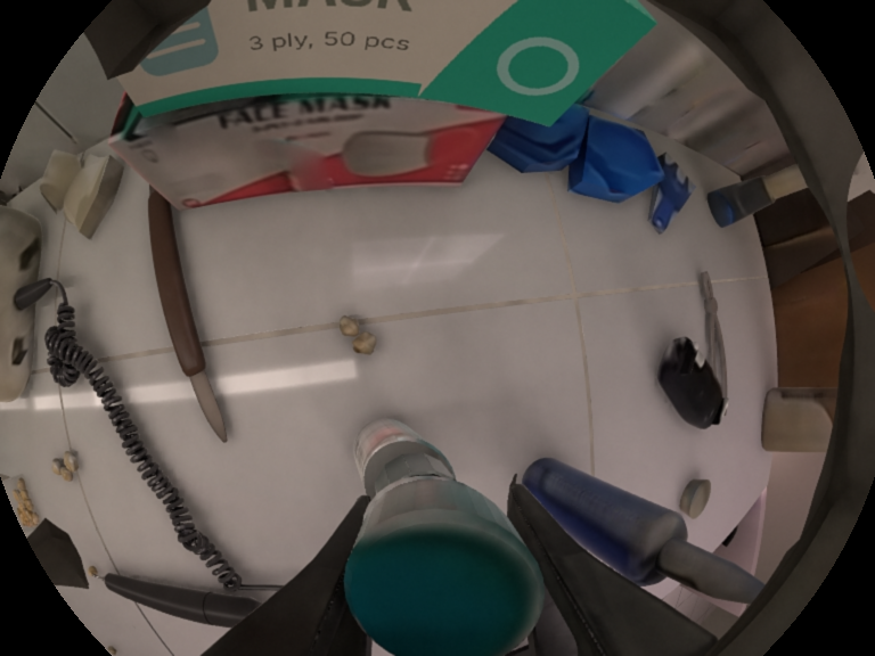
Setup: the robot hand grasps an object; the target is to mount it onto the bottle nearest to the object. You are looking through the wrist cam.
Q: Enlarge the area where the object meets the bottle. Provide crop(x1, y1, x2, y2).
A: crop(280, 340, 570, 630)
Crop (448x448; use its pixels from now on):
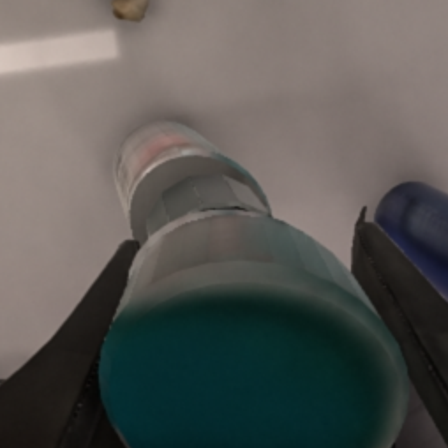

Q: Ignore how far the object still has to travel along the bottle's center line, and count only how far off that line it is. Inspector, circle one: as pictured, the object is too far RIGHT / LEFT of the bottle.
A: Left

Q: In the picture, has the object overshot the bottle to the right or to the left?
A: It has overshot to the left.

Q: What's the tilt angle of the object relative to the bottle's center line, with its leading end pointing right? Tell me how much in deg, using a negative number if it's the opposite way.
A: 12.3

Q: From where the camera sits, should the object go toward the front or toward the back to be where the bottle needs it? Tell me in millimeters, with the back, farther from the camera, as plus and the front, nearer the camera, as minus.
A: +5.6 mm

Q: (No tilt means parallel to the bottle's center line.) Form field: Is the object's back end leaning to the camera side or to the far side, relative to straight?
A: The back end leans 11.0° to the camera side.
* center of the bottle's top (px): (222, 263)
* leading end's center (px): (245, 330)
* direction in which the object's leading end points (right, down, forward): [0.03, 0.19, 0.98]
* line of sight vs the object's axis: 30.0°
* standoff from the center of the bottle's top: 32.9 mm
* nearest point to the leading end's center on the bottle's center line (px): (264, 350)
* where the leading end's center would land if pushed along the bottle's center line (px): (207, 246)
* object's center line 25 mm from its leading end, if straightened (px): (298, 438)
